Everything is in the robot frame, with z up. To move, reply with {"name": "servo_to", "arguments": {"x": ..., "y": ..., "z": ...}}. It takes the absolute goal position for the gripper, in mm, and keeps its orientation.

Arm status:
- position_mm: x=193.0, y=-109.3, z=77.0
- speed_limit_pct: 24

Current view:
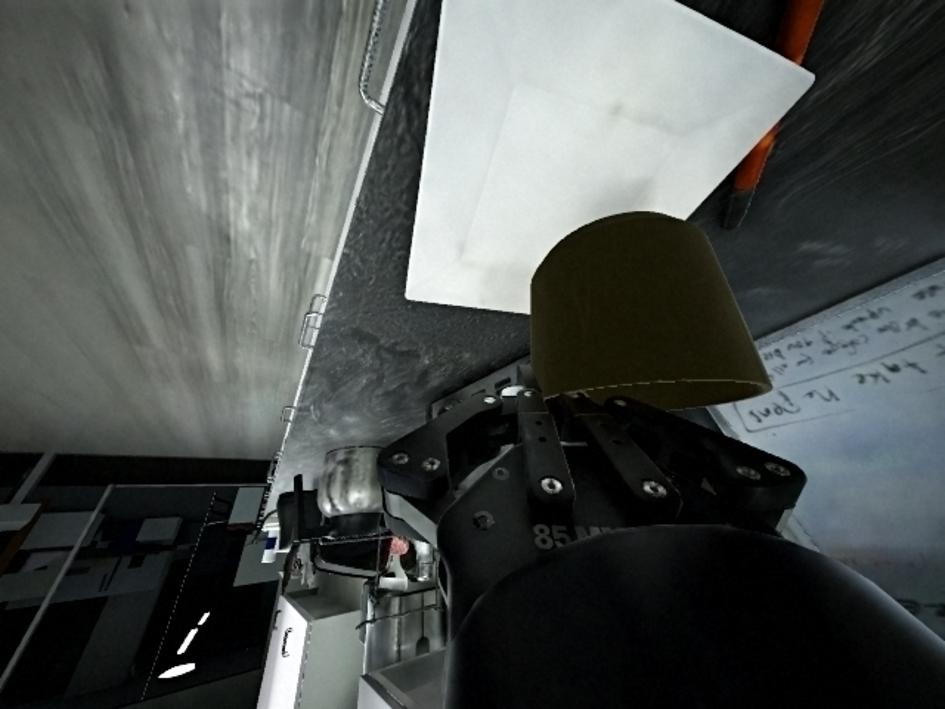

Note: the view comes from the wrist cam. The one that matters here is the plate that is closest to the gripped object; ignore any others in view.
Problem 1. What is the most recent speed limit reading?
24%
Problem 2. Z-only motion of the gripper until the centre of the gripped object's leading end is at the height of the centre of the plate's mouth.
{"name": "servo_to", "arguments": {"x": 193.0, "y": -109.3, "z": 48.9}}
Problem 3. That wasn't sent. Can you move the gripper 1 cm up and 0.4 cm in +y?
{"name": "servo_to", "arguments": {"x": 193.0, "y": -105.3, "z": 87.0}}
